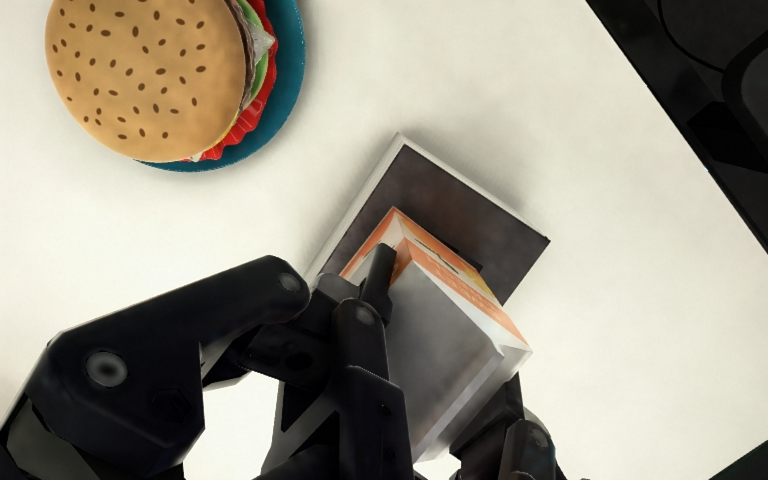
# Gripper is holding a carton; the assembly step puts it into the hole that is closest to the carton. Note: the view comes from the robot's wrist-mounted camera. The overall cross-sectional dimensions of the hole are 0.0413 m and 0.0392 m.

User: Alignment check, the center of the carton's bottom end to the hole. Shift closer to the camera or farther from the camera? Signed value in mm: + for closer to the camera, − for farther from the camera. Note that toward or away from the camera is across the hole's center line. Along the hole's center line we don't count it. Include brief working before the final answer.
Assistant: Leading end at [403, 276], hole at [409, 279]
Gap along the axis ≈ 4.5 mm
Pushed straight in, it lands at [403, 273]
Its miss has a component of 8.2 px closer to the camera
Scale that way ≈ 2.53 px/mm
Offset = 8.2 / 2.53 = 3.2 mm
Final answer: -3.2
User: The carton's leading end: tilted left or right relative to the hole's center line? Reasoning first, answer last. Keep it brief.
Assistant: Leading end at [403, 276]
50 mm back along its center line: [418, 324]
If it were straight, that would be at [415, 330]
The difference has a component of 4.8 px right
At about 3.42 px/mm, that's 4.8 / 3.42 = 1.4 mm
Its back end leans asin(1.4 / 50) = 2° that way, so its leading end points left
Final answer: Left
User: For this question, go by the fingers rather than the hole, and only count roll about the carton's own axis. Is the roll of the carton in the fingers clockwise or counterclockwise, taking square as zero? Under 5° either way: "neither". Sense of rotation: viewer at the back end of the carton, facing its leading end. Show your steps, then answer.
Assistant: Across its leading end, its midline runs from [373, 314] to [435, 237]
Square in the fingers, that would run from [373, 315] to [434, 237]
So it's rolled about 1° clockwise
Final answer: neither
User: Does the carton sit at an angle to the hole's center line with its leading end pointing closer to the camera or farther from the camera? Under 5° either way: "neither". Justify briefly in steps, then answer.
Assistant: If it were straight, the carton would be seen about 19° from end-on
It's seen about 17° from end-on
Its back end leans 19 - 17 = 2° closer to the camera, so its leading end points farther from the camera
Final answer: neither
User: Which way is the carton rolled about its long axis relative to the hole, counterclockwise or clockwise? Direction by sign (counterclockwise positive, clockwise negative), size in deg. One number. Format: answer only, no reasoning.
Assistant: -5
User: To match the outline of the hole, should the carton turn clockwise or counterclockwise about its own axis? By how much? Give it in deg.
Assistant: 5° counterclockwise
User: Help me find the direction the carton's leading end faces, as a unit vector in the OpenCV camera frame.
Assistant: [-0.06, -0.22, 0.97]
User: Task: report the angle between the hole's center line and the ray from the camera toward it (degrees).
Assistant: 19
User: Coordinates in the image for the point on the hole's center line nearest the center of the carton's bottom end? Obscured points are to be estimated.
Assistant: [410, 283]
